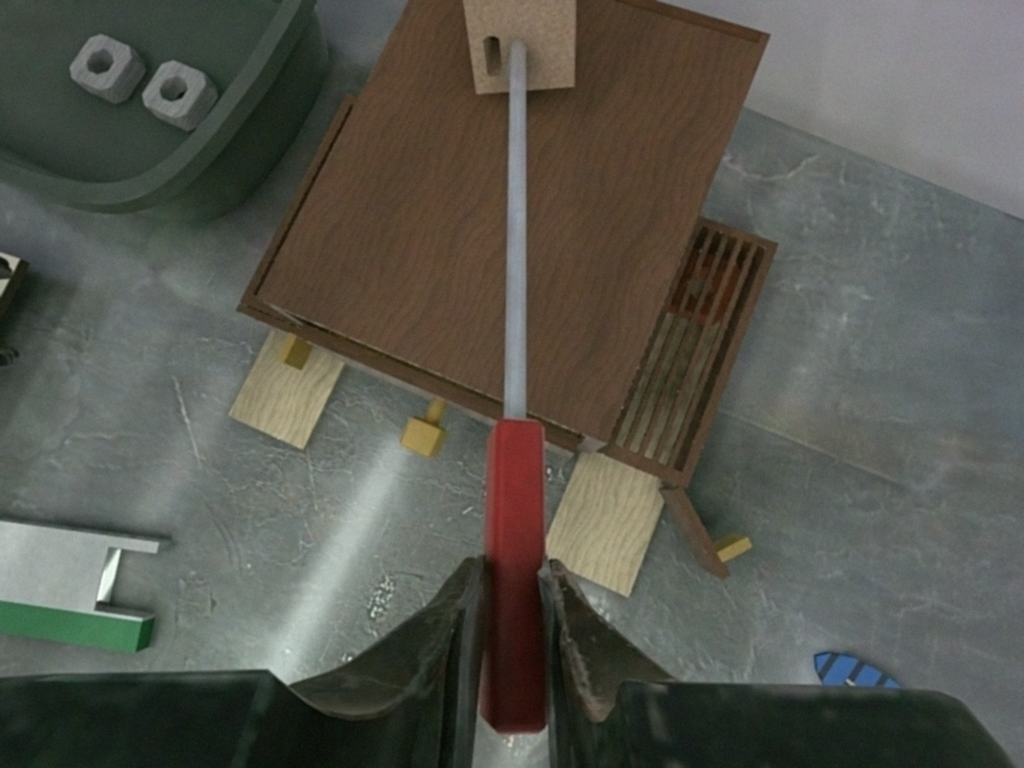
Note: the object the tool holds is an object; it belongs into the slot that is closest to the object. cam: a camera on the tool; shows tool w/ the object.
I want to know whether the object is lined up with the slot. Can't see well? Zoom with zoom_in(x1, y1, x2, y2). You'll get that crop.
zoom_in(420, 0, 600, 180)
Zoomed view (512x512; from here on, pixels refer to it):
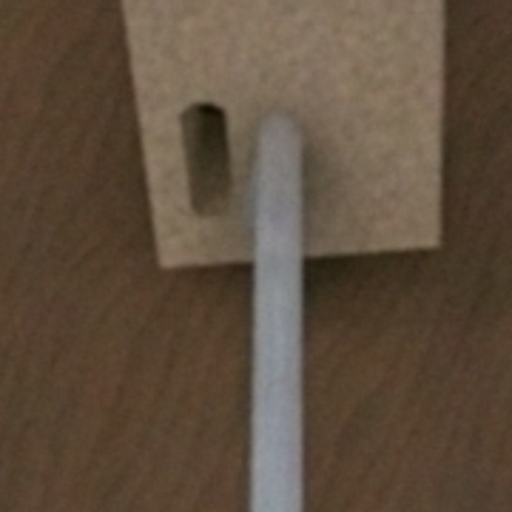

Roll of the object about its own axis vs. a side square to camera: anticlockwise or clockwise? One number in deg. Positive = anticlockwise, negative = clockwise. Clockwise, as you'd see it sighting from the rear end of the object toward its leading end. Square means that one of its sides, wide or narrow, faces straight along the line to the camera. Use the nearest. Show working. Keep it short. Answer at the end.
Across its leading end, its midline runs from (252, 162) to (291, 171)
Square to the camera, that would run from (251, 166) to (291, 167)
So it's rolled about 12° clockwise
Answer: -12

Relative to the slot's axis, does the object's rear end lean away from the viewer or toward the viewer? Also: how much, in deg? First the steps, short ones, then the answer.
Leading end at (271, 167)
50 mm back along its center line: (269, 409)
If it were straight, that would be at (271, 373)
The difference has a component of 37.3 px away from the viewer
At about 6.69 px/mm, that's 37.3 / 6.69 = 5.6 mm
Its rear end leans asin(5.6 / 50) = 6° that way, so its leading end points toward the viewer
Answer: 6 deg away

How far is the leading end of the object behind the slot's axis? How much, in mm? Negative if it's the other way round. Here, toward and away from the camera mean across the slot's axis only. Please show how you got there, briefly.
Leading end at (271, 167), slot at (207, 162)
Gap along the axis ≈ 2.9 mm
Pushed straight in, it lands at (271, 156)
Its miss has a component of 7.9 px toward the viewer
Scale that way ≈ 6.84 px/mm
Offset = 7.9 / 6.84 = 1.2 mm
Answer: -1.2

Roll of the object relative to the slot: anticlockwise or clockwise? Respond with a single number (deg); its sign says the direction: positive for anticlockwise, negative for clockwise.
-17

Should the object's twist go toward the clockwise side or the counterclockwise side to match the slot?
counterclockwise

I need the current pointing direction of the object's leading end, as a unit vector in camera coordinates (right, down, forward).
[0.01, -0.91, 0.41]

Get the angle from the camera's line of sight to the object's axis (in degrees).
35

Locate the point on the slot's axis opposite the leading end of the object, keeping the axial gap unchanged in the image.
(207, 172)
